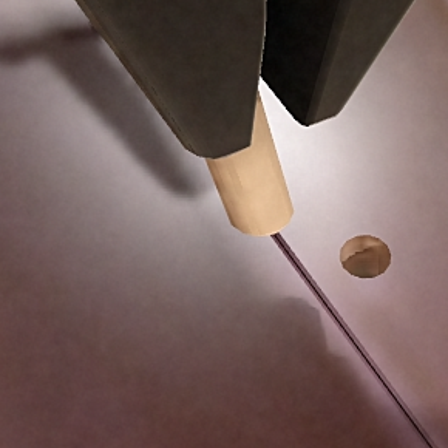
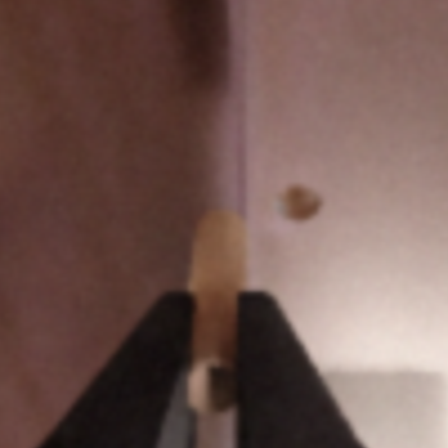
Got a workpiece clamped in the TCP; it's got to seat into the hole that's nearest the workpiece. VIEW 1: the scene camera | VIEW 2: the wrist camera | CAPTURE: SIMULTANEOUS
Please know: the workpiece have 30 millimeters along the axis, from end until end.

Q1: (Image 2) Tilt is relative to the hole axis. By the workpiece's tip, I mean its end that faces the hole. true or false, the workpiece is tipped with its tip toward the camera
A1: false
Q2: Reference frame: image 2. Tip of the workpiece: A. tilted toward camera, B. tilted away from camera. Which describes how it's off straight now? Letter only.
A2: B
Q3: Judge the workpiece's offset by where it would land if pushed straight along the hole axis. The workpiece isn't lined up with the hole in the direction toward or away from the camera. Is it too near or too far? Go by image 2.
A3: Too near
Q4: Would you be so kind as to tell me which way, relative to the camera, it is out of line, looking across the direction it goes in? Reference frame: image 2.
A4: Toward the camera
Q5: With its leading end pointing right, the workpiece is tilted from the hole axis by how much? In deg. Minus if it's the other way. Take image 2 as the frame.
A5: -1.1
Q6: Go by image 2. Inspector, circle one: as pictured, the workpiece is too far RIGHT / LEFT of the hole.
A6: Left
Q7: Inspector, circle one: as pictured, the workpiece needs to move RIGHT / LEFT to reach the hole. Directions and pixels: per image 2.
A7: Right
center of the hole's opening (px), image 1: (365, 256)
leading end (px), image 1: (263, 218)
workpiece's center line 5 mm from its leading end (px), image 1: (250, 180)
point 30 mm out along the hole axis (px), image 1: (366, 79)
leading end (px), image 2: (222, 230)
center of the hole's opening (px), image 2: (298, 203)
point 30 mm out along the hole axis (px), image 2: (299, 406)
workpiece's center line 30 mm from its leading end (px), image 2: (212, 389)
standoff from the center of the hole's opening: 9.6 mm
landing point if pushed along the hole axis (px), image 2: (226, 174)
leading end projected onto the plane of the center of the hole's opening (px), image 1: (274, 262)
